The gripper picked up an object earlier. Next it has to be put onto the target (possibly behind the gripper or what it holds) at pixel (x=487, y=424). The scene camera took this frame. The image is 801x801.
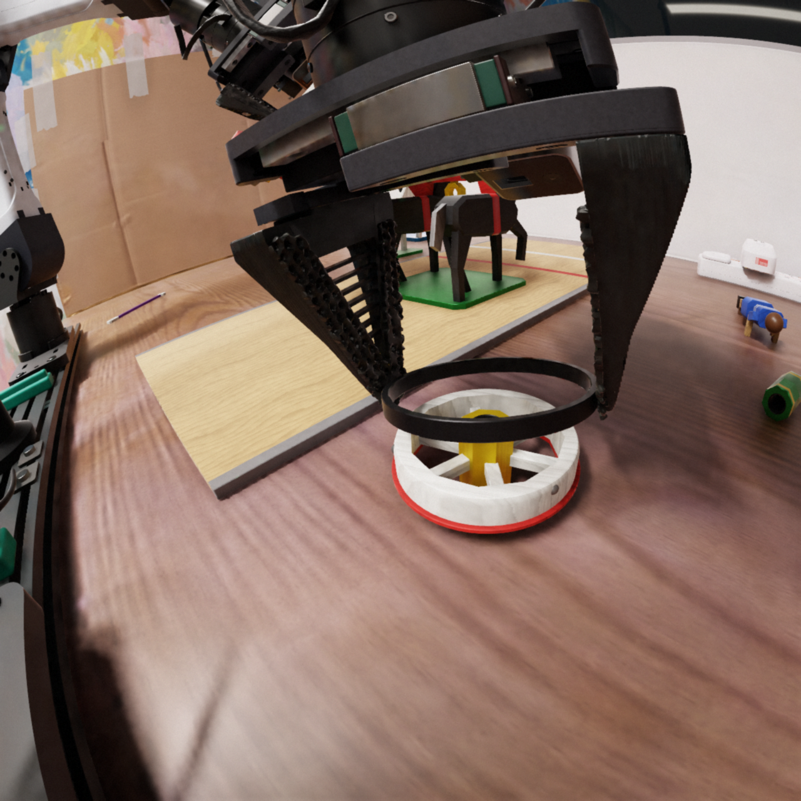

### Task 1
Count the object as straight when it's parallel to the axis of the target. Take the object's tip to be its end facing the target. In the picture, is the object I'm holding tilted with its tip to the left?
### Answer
No

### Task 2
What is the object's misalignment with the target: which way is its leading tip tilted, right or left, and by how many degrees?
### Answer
Right, 3 degrees

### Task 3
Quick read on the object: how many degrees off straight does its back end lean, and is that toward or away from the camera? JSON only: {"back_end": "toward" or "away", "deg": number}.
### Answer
{"back_end": "away", "deg": 12}

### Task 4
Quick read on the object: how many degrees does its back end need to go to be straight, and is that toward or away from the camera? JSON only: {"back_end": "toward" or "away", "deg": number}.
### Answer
{"back_end": "toward", "deg": 12}

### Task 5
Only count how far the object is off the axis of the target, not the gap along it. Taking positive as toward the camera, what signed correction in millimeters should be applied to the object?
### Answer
+2.0 mm

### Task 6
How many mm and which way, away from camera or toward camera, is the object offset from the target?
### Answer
2.0 mm away from the camera.
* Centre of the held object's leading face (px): [490, 398]
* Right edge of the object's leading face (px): [595, 393]
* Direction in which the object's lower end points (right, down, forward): [0.12, 0.95, 0.30]
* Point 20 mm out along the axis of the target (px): [487, 371]
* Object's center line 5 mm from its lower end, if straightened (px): [490, 385]
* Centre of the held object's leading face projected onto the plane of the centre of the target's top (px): [490, 421]
